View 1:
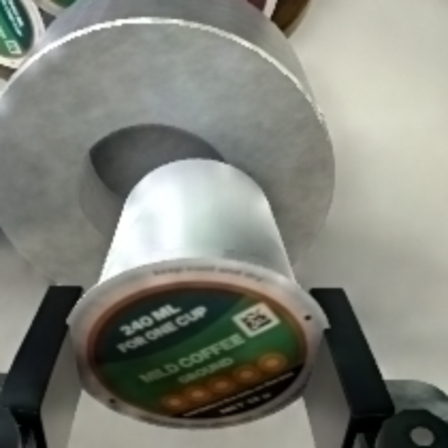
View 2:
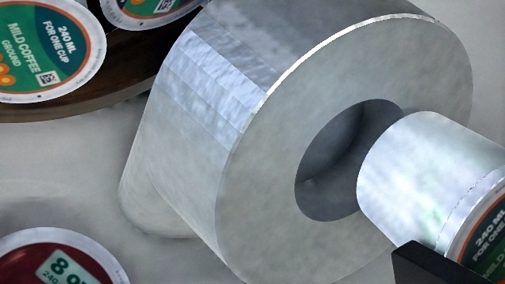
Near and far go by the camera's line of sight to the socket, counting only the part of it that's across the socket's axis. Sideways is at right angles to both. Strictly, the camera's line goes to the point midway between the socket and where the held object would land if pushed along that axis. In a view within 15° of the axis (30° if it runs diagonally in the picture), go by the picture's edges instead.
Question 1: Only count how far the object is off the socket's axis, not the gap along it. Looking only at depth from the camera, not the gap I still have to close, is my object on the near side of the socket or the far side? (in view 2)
It's on the far side.
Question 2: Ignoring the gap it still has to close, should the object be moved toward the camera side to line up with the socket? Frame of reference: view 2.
Yes
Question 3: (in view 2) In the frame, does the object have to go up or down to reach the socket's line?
It has to go down in the frame.
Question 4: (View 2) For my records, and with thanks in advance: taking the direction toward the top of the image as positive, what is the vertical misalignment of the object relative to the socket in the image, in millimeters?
+8.5 mm
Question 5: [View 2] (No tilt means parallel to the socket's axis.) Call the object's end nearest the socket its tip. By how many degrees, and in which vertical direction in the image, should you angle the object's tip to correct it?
2° up
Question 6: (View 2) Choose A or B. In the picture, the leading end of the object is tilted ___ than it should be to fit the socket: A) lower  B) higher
A
